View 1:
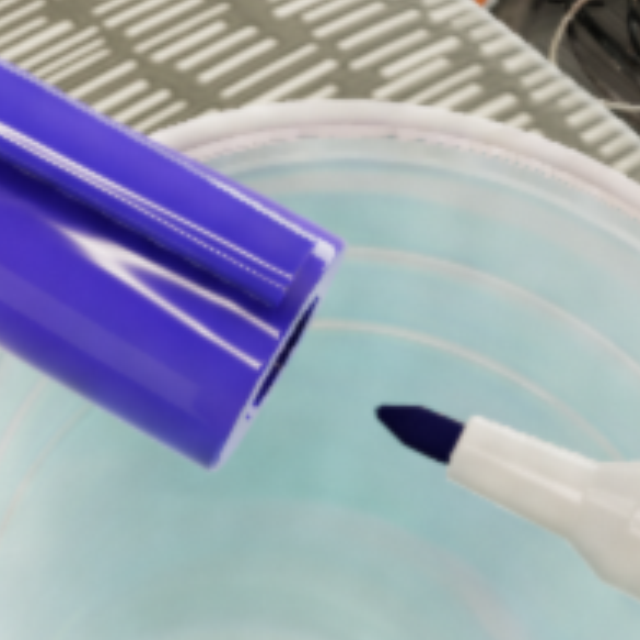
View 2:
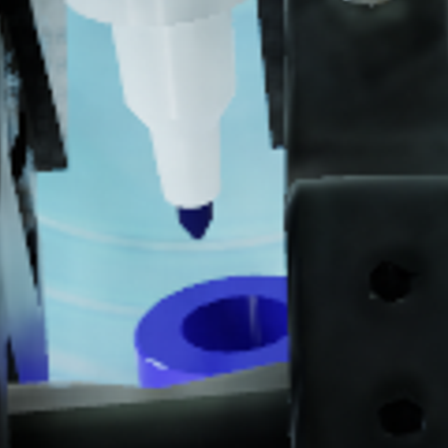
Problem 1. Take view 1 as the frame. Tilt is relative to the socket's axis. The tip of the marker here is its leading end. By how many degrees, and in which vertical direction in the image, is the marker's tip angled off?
6° down

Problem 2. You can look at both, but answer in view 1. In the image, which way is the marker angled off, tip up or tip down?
Tip down

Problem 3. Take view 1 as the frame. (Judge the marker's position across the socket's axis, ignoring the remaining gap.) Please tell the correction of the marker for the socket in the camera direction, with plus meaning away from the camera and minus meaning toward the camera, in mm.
-5.8 mm

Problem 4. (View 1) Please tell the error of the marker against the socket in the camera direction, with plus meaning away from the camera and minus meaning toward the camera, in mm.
+5.8 mm

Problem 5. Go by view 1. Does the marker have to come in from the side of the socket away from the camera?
Yes

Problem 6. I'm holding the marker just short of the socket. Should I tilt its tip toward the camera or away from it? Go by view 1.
Toward the camera.
